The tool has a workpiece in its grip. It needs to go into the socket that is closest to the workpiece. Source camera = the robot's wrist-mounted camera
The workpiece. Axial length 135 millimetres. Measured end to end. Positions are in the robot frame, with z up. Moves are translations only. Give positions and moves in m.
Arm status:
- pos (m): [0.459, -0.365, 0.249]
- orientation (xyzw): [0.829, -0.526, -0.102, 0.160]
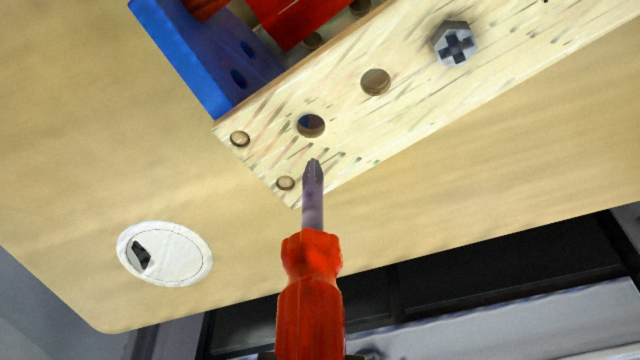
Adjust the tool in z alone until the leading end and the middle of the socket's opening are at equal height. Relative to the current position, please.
[0.000, 0.000, -0.024]
